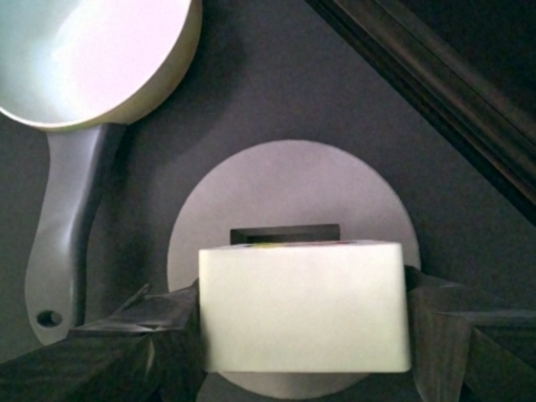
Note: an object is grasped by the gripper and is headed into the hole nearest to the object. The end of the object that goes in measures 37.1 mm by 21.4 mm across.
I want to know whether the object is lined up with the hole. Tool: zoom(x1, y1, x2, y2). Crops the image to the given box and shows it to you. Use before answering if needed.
zoom(160, 112, 450, 402)
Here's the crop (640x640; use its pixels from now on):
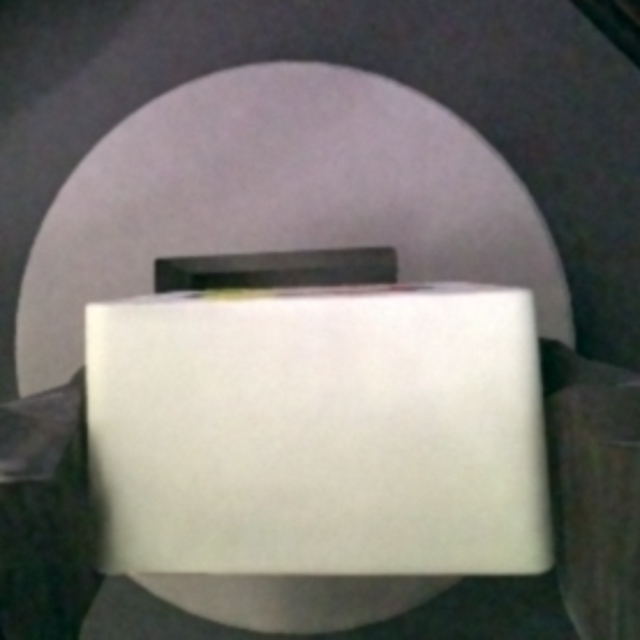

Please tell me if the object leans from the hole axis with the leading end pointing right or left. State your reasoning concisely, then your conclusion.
Leading end at [319, 368]
30 mm back along its center line: [315, 416]
If it were straight, that would be at [287, 372]
The difference has a component of 27.3 px right
At about 11.28 px/mm, that's 27.3 / 11.28 = 2.4 mm
Its back end leans asin(2.4 / 30) = 5° that way, so its leading end points left
So: Left

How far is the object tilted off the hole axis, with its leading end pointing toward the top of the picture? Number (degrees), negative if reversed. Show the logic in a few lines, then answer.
Leading end at [319, 368]
30 mm back along its center line: [315, 416]
If it were straight, that would be at [287, 372]
The difference has a component of 44.2 px toward the bottom of the picture
At about 11.69 px/mm, that's 44.2 / 11.69 = 3.8 mm
Its back end leans asin(3.8 / 30) = 7° that way, so its leading end points toward the top of the picture
So: 7

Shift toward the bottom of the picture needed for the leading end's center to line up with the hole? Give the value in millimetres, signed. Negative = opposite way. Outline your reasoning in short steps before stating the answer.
Leading end at [319, 368], hole at [274, 325]
Gap along the axis ≈ 17.8 mm
Pushed straight in, it lands at [330, 367]
Its miss has a component of 42.7 px toward the bottom of the picture
Scale that way ≈ 6.74 px/mm
Offset = 42.7 / 6.74 = 6.3 mm
So: -6.3

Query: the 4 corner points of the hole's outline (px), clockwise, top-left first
[154, 258], [396, 245], [407, 399], [154, 403]

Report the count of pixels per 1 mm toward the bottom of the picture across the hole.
6.6

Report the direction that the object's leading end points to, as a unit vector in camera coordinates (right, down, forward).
[0.12, 0.09, 0.99]
